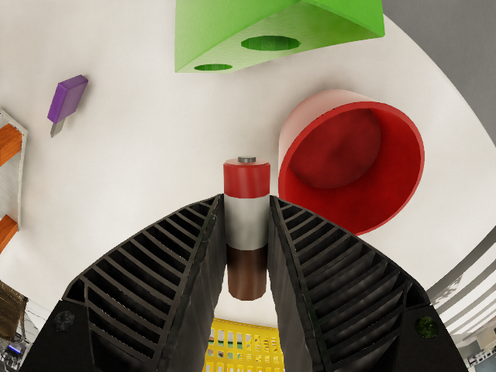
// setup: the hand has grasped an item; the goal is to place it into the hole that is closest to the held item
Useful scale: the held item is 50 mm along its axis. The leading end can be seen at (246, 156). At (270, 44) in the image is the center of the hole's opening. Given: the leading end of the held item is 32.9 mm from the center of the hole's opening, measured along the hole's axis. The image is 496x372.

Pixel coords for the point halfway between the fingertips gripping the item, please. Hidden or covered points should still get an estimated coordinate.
(247, 229)
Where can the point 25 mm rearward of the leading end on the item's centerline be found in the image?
(247, 231)
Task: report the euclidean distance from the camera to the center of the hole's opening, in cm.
7.3 cm
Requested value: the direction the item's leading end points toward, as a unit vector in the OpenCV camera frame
[0.00, -0.96, -0.27]
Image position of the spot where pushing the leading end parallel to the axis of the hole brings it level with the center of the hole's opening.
(245, 47)
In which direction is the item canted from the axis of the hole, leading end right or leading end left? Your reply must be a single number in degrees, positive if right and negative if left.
1
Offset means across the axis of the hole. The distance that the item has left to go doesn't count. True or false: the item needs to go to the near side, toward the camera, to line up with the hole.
True
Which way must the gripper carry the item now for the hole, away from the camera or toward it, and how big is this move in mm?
Toward the camera, 3.4 mm.
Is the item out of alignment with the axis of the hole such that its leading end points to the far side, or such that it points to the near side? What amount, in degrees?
Far side, 1 deg
